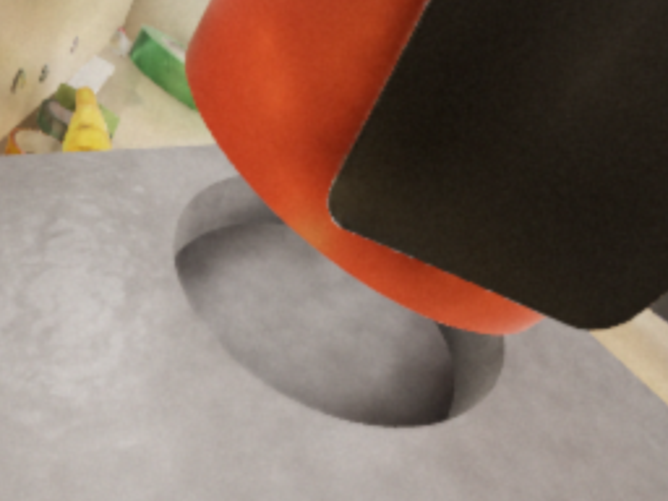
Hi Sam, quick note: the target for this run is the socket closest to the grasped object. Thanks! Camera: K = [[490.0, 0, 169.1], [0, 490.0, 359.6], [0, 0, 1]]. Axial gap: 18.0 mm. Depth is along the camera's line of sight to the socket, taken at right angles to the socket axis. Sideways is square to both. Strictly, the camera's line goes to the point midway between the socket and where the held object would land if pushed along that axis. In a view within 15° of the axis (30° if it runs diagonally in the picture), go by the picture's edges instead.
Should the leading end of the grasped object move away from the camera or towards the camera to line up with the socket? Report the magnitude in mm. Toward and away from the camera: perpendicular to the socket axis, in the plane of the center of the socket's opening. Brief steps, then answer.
Leading end at (369, 165), socket at (338, 274)
Gap along the axis ≈ 18.0 mm
Pushed straight in, it lands at (309, 272)
Its miss has a component of 11.3 px towards the camera
Scale that way ≈ 3.96 px/mm
Offset = 11.3 / 3.96 = 2.9 mm
Answer: 2.9 mm away
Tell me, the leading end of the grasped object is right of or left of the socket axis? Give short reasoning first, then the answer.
Leading end at (369, 165), socket at (338, 274)
Gap along the axis ≈ 18.0 mm
Pushed straight in, it lands at (309, 272)
Its miss has a component of 26.8 px left
Scale that way ≈ 6.6 px/mm
Offset = 26.8 / 6.6 = 4.1 mm
Answer: Left
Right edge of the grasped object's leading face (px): (539, 300)
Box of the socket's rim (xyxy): [173, 172, 504, 427]
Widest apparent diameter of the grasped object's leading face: 438 px
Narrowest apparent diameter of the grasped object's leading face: 158 px
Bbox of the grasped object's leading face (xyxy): [181, 34, 535, 338]
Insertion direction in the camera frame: [-0.19, 0.59, 0.78]
